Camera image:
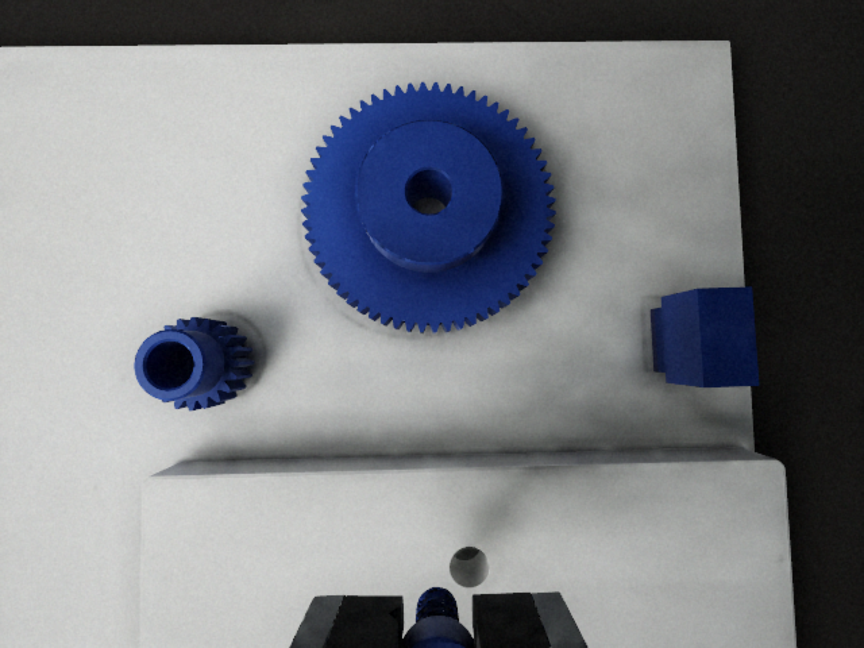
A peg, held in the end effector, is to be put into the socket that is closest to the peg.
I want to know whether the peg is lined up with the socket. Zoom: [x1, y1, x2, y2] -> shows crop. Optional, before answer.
[320, 468, 500, 648]
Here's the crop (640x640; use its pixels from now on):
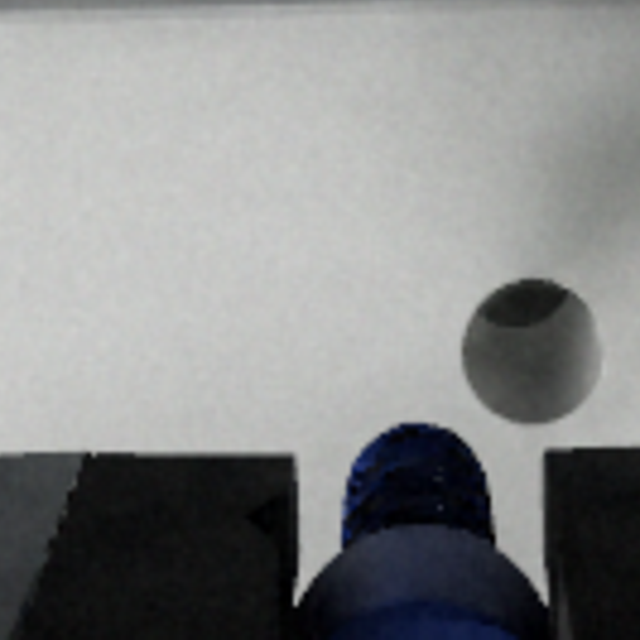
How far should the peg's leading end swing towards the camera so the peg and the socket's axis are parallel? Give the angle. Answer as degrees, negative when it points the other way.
7.4
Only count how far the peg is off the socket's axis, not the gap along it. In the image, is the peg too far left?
Yes
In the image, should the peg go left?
No
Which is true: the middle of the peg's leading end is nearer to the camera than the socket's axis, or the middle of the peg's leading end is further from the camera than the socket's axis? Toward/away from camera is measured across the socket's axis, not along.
further
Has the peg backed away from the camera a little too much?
Yes
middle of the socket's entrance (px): (533, 352)
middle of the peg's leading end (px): (416, 497)
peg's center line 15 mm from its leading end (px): (419, 620)
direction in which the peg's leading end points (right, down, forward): [0.00, 0.19, 0.98]
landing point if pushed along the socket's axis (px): (411, 391)
